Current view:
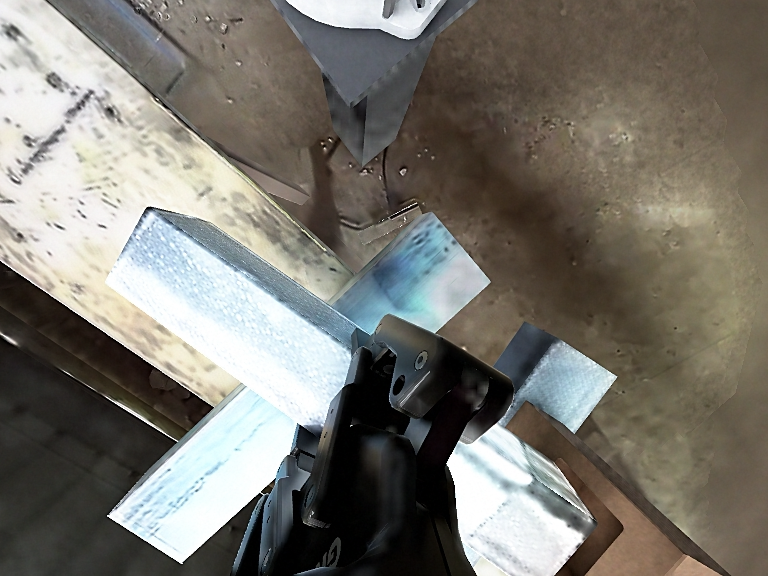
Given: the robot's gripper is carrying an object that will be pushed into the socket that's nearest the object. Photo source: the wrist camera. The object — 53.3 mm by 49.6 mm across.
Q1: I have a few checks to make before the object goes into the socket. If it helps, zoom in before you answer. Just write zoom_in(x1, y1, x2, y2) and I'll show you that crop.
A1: zoom_in(280, 136, 720, 576)
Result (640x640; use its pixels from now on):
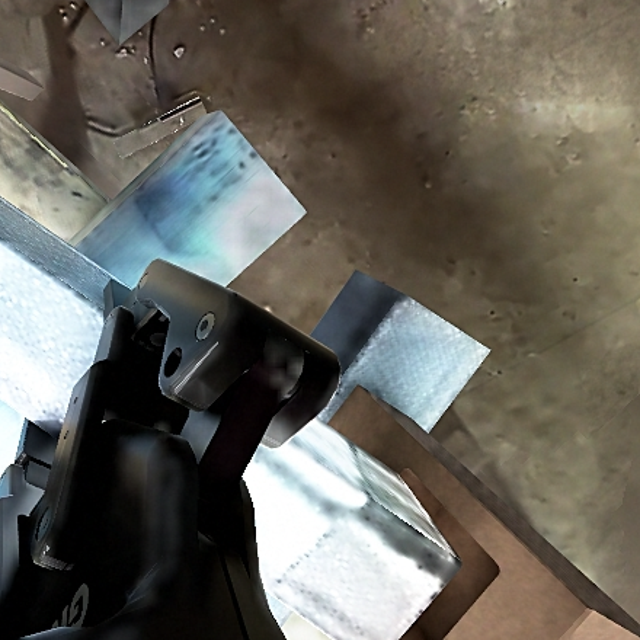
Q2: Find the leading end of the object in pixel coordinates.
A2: (384, 558)
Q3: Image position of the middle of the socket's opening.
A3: (408, 557)
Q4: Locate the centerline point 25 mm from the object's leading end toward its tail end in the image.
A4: (334, 522)
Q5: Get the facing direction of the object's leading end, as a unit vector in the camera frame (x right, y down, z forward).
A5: [0.82, 0.57, -0.04]
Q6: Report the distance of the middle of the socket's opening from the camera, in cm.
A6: 25.5 cm
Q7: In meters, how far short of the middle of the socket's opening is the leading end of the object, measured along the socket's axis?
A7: 0.0145 m
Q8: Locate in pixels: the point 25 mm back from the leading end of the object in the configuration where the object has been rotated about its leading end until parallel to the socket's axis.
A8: (340, 533)
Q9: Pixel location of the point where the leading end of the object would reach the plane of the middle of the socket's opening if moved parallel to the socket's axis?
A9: (409, 571)
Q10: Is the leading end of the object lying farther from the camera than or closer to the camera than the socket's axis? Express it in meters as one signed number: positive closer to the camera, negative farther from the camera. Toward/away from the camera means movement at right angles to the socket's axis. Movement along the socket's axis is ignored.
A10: 0.0014
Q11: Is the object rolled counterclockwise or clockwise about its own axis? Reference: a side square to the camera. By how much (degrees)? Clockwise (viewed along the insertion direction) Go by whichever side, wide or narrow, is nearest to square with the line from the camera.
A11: 25° clockwise
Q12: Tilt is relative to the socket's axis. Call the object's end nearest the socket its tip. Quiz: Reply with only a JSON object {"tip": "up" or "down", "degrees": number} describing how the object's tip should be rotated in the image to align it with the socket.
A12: {"tip": "up", "degrees": 6}
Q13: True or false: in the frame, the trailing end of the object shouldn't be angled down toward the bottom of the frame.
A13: False
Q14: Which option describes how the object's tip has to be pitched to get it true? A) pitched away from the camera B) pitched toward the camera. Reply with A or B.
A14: A
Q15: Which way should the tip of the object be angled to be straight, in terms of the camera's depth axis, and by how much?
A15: Away from the camera, 11°
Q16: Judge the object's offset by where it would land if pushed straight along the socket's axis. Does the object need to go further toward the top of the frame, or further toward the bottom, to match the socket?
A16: Further toward the top
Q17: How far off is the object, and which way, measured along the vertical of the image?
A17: 4.5 mm toward the bottom
